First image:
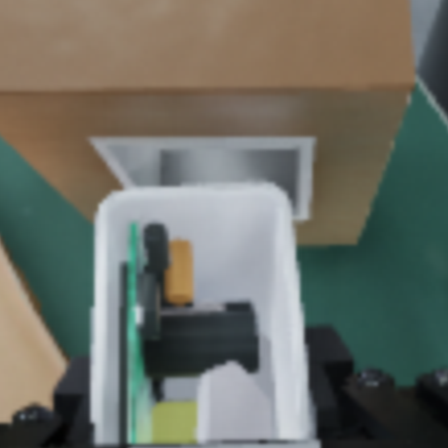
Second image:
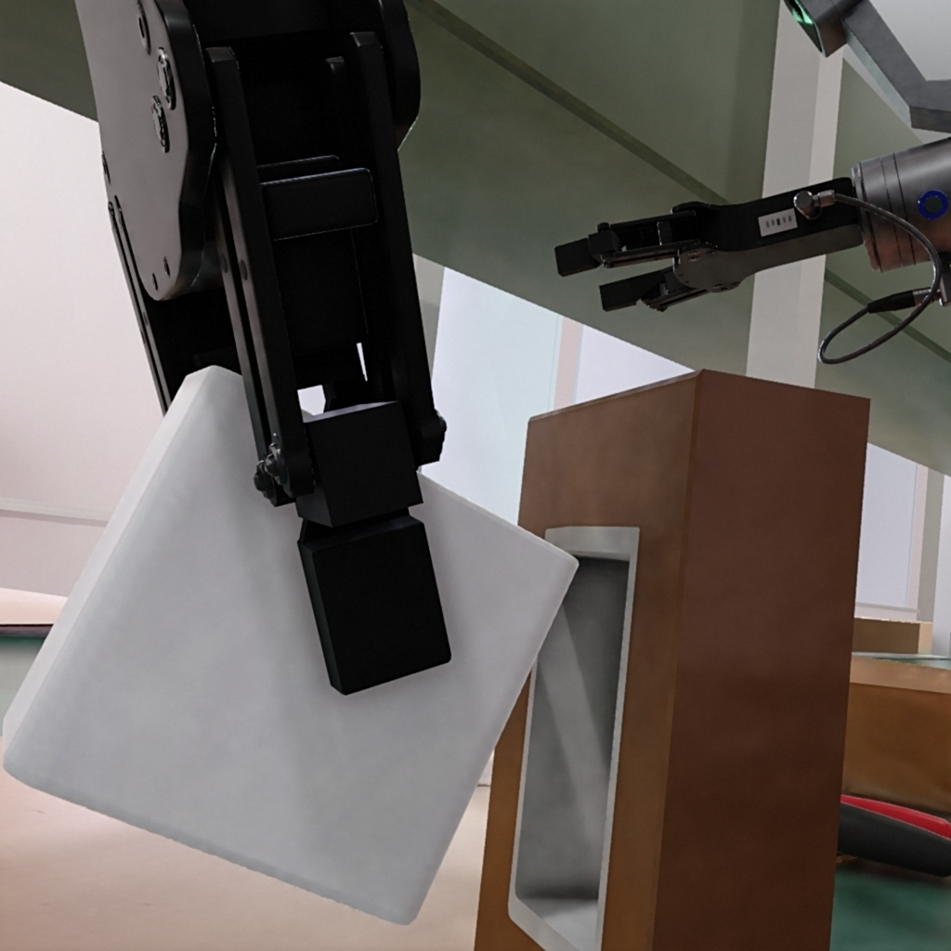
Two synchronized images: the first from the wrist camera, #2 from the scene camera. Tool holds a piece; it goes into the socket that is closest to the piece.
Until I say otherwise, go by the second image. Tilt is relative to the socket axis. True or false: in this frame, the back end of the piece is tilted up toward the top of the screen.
True

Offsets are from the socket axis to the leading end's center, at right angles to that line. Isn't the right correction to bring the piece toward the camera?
Yes

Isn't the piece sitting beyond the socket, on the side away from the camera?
Yes

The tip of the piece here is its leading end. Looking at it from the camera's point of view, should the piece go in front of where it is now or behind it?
front

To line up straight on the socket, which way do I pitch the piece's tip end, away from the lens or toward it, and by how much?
Toward the lens, 8.3°

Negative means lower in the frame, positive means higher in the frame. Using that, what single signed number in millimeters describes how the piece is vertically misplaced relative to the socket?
+1.0 mm

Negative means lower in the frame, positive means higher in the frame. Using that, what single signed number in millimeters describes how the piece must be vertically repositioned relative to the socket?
-1.0 mm

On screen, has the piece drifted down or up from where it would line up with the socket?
Up

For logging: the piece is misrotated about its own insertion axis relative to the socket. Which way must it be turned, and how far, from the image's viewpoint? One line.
counterclockwise 3.1 degrees
